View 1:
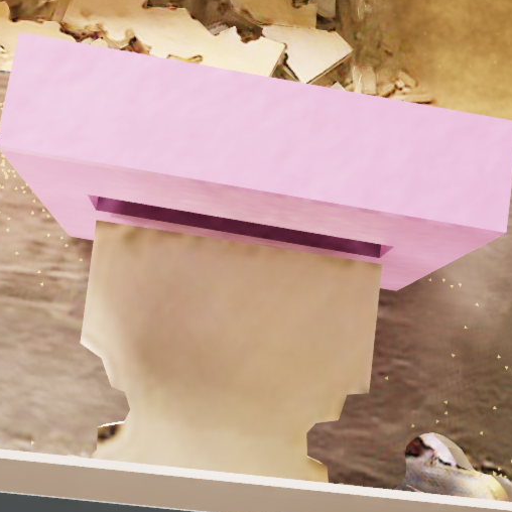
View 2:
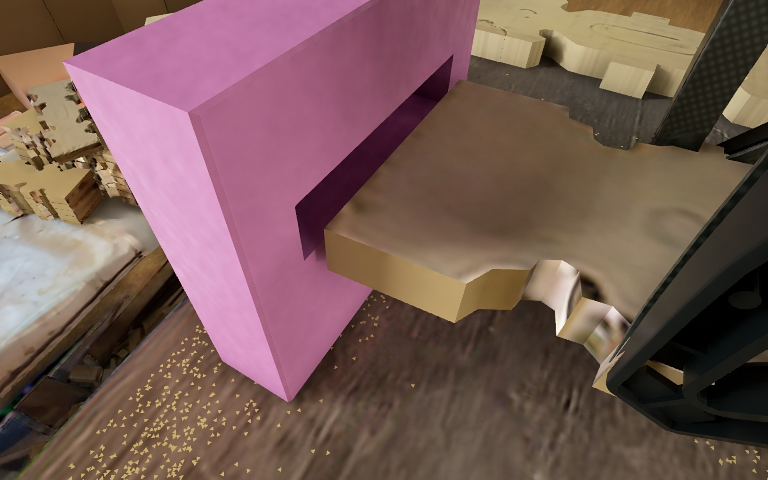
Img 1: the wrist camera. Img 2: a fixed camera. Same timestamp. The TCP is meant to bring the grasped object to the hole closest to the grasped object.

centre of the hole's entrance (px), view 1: [240, 227]
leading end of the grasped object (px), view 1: [239, 246]
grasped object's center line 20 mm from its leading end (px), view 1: [226, 331]
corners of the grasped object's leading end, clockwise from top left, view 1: [96, 218], [382, 262], [370, 271], [102, 229]
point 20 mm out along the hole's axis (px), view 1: [226, 315]
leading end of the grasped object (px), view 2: [402, 160]
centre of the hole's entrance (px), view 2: [389, 142]
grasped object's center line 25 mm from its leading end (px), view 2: [504, 196]
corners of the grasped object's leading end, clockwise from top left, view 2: [458, 78], [452, 118], [327, 269], [321, 227]
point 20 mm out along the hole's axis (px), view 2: [470, 172]
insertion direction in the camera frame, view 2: [-0.87, -0.39, 0.32]
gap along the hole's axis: 3 mm
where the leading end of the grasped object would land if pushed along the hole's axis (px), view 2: [389, 155]
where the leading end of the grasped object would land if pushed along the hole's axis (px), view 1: [241, 231]

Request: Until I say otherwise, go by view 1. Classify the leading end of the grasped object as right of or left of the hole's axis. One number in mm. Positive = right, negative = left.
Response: 0

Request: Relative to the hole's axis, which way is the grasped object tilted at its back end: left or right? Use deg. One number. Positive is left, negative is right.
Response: -1

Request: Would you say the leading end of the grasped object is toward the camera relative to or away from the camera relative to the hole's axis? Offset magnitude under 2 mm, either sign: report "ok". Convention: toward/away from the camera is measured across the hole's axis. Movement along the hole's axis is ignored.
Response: away

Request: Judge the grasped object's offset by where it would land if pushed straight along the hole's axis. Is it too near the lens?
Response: No

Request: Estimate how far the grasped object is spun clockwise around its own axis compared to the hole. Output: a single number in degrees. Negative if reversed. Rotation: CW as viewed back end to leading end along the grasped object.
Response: 0

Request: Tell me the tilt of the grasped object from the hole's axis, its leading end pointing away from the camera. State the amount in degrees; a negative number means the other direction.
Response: 1

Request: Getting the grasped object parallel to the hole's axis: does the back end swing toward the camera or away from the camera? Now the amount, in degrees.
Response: away, 1 degree
